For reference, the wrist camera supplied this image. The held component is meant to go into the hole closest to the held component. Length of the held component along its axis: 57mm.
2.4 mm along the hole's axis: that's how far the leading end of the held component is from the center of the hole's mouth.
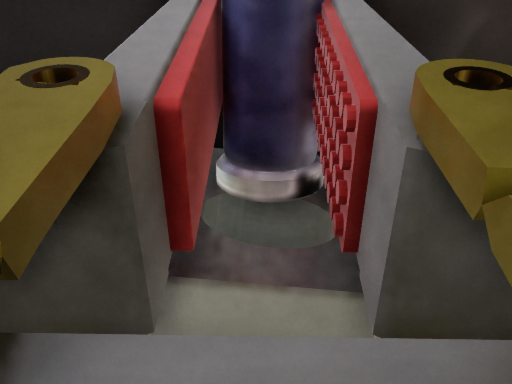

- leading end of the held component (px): (269, 183)
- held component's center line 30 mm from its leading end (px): (272, 41)
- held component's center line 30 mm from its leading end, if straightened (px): (290, 41)
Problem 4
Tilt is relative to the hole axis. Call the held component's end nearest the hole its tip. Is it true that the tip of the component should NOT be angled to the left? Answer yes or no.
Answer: no
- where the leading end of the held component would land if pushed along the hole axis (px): (268, 193)
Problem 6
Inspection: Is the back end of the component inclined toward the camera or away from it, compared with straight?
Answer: The back end is inclined 3° toward the camera.
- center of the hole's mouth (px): (269, 216)
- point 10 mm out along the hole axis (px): (276, 169)
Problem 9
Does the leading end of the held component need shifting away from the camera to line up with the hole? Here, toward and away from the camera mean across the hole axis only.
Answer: no
